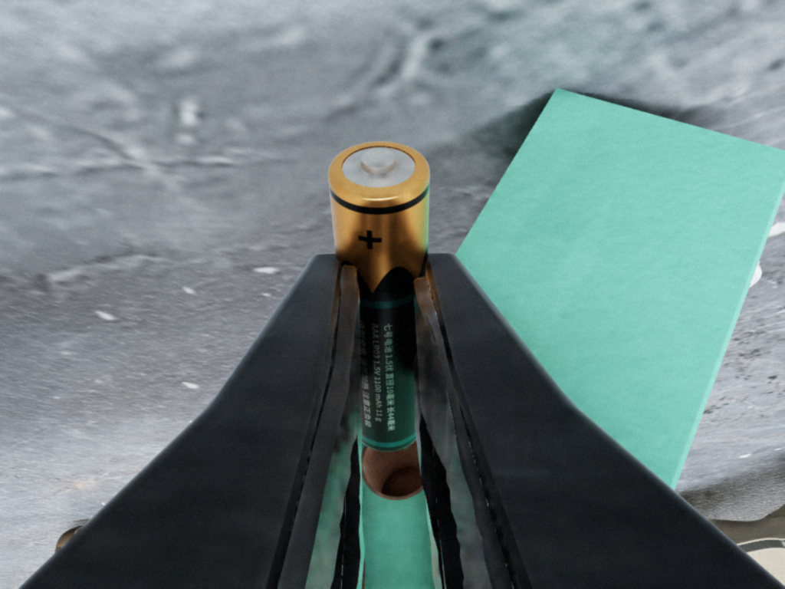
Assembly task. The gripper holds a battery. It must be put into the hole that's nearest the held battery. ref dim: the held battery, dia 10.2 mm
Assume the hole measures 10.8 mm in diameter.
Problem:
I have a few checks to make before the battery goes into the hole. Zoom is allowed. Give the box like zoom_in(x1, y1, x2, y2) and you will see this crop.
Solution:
zoom_in(180, 150, 570, 540)
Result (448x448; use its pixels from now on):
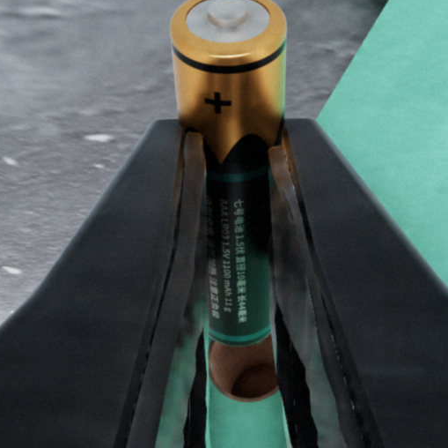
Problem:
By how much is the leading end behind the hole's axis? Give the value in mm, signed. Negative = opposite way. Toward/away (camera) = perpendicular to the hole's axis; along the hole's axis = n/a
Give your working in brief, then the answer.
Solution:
Leading end at [238, 314], hole at [249, 358]
Gap along the axis ≈ 11.1 mm
Pushed straight in, it lands at [249, 344]
Its miss has a component of 13.0 px away from the viewer
Scale that way ≈ 7.09 px/mm
Offset = 13.0 / 7.09 = 1.8 mm
Answer: +1.8
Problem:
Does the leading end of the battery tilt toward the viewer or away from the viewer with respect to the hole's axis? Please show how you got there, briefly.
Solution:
Leading end at [238, 314]
30 mm back along its center line: [232, 135]
If it were straight, that would be at [195, 198]
The difference has a component of 53.1 px away from the viewer
At about 8.82 px/mm, that's 53.1 / 8.82 = 6.0 mm
Its rear end leans asin(6.0 / 30) = 12° that way, so its leading end points toward the viewer
Answer: toward
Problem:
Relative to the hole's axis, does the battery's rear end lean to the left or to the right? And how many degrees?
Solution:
right, 11°
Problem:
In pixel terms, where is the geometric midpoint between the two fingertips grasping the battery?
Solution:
[234, 181]
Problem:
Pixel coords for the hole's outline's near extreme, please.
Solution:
[263, 395]
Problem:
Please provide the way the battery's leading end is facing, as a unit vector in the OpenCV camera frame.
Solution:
[0.02, 0.72, 0.69]
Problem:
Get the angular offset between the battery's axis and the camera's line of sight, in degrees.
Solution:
35°
